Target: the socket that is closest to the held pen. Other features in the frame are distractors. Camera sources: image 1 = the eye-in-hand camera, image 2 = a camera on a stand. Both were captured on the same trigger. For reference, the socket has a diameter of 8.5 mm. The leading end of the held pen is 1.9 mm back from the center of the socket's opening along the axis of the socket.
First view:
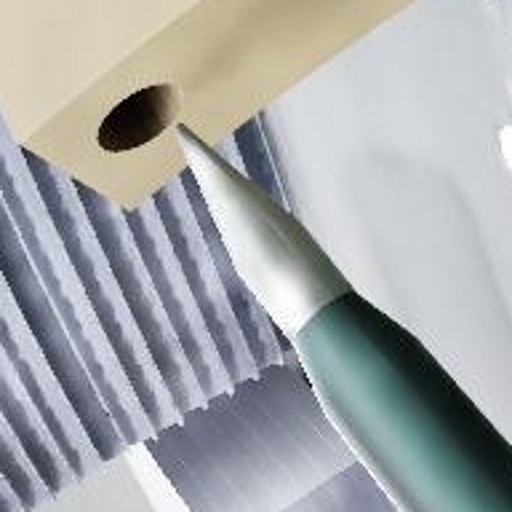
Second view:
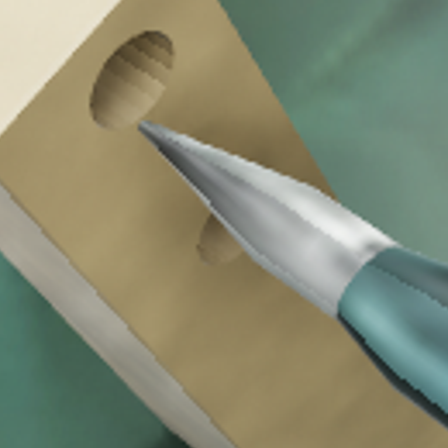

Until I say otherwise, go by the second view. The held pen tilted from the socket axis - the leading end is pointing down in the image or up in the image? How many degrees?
1° up
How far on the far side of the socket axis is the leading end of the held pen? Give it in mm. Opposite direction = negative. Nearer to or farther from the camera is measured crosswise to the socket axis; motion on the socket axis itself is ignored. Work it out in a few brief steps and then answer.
The second view: leading end at (142, 124), socket at (132, 81)
The first view: leading end at (178, 126), socket at (140, 118)
Let g be the gap along the axis, d the offset away from the second view's camera, and s the offset downward in the second view
s ≈ 2.3 mm
In the second view it looks 2.6 mm out along the axis: 0.81 g + 0.58 d - 0.01 s = 2.6
In the first view it looks 2.5 mm across the axis (right is positive): 0.92 d + 0.39 s = 2.5
Solving: g = 2.0 mm, d = 1.7 mm
=> 1.7
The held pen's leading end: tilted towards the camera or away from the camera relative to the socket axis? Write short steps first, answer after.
If it were straight, the held pen would be seen about 55° from end-on
It's seen about 60° from end-on
Its back end leans 60 - 55 = 5° away from the camera, so its leading end points towards the camera
=> Towards
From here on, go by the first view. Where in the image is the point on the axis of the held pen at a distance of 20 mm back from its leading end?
(308, 297)
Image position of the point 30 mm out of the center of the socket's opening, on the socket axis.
(316, 404)
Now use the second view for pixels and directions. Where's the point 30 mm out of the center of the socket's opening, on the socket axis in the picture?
(441, 280)
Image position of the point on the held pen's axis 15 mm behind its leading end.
(289, 228)
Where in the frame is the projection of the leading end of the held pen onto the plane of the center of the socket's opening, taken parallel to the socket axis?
(125, 113)
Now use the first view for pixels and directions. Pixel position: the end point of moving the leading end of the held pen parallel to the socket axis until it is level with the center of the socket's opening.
(168, 110)
